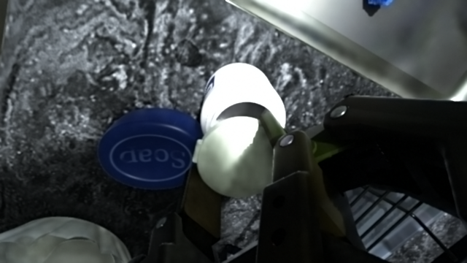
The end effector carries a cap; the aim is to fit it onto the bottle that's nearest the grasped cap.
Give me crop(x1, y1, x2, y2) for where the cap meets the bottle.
crop(150, 40, 340, 230)
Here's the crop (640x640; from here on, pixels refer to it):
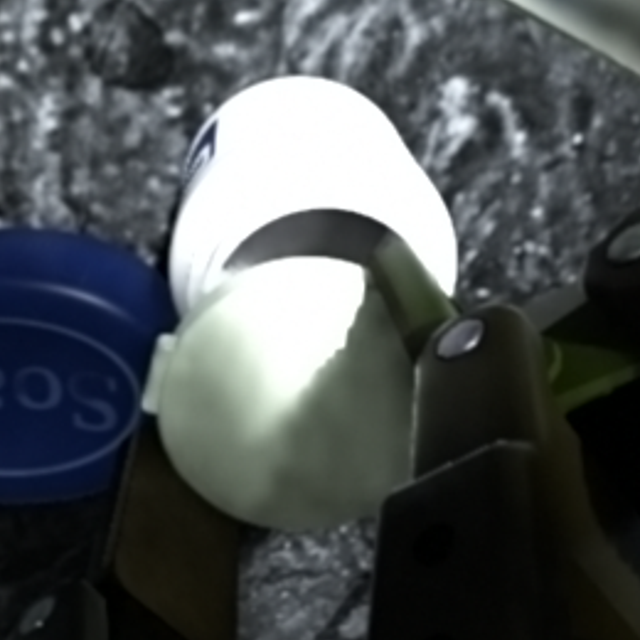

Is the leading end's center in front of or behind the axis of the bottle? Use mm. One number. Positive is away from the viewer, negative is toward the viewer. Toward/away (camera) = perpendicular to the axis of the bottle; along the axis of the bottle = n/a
+10.1

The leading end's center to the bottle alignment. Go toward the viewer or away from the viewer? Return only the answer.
Toward

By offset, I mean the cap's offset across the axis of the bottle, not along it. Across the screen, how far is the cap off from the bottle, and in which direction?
4.9 mm to the left

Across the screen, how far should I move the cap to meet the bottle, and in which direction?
4.9 mm to the right

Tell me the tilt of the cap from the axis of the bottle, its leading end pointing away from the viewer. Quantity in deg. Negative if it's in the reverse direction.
0
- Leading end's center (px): [302, 387]
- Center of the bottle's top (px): [321, 312]
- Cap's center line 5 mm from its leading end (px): [304, 404]
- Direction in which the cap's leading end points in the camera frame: [-0.05, -0.42, 0.90]
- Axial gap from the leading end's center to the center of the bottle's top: 4.0 mm
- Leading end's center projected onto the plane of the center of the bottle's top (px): [300, 375]
